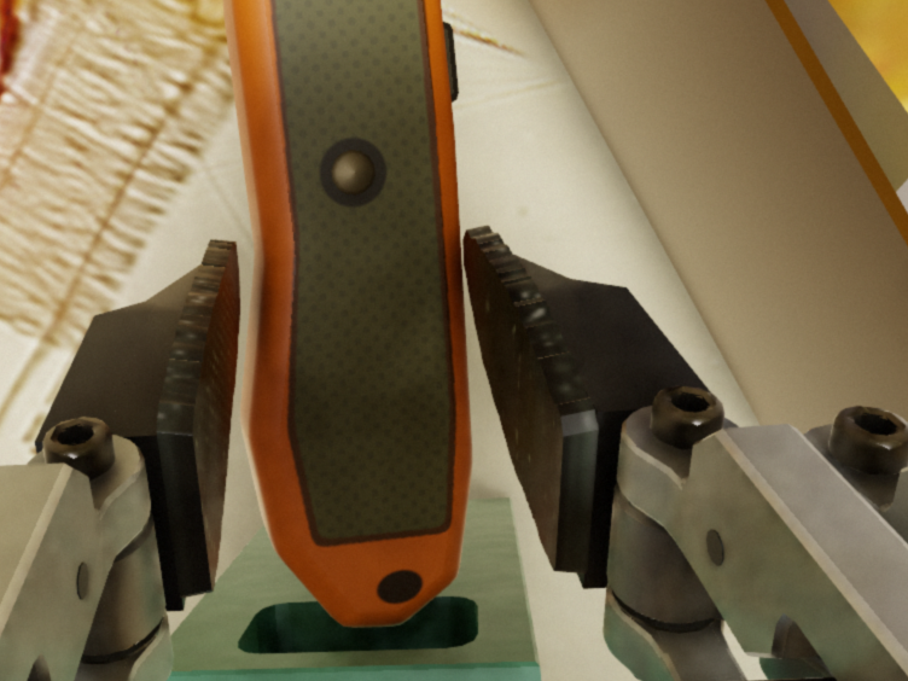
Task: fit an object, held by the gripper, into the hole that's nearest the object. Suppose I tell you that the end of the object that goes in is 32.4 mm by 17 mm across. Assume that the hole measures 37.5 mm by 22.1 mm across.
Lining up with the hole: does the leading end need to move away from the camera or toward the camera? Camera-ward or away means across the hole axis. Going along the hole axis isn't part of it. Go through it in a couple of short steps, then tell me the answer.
Leading end at (374, 610), hole at (360, 623)
Gap along the axis ≈ 2.4 mm
Pushed straight in, it lands at (375, 625)
Its miss has a component of 3.6 px toward the camera
Scale that way ≈ 2.3 px/mm
Offset = 3.6 / 2.3 = 1.6 mm
=> Away
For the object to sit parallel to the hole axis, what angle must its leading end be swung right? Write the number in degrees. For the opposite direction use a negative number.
0
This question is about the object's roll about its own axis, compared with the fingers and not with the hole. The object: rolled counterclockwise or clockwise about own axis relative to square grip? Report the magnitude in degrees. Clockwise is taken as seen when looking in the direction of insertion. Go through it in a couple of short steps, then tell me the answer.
Across its leading end, its midline runs from (338, 617) to (409, 604)
Square in the fingers, that would run from (337, 614) to (410, 607)
So it's rolled about 12° counterclockwise
=> 12° counterclockwise
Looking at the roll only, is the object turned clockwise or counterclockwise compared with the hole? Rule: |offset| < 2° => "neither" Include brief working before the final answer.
Across its leading end, its midline runs from (338, 617) to (409, 604)
Matched to the hole, that would run from (338, 611) to (410, 610)
So it's rolled about 21° counterclockwise
=> Counterclockwise
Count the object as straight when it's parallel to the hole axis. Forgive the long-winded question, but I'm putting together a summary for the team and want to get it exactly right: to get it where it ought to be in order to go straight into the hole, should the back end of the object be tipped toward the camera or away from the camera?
Away
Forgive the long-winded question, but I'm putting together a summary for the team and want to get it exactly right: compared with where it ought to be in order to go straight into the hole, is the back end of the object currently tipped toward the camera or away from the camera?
Toward
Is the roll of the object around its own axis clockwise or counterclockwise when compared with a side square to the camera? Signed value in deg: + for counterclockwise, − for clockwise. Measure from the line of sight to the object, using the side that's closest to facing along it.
13
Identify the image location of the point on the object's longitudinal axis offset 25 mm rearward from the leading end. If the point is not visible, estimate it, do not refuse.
(361, 460)
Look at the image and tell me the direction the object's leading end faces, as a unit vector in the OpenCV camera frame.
[0.08, 0.99, 0.15]
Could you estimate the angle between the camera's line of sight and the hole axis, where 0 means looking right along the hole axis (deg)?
70
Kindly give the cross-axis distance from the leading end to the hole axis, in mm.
2.9
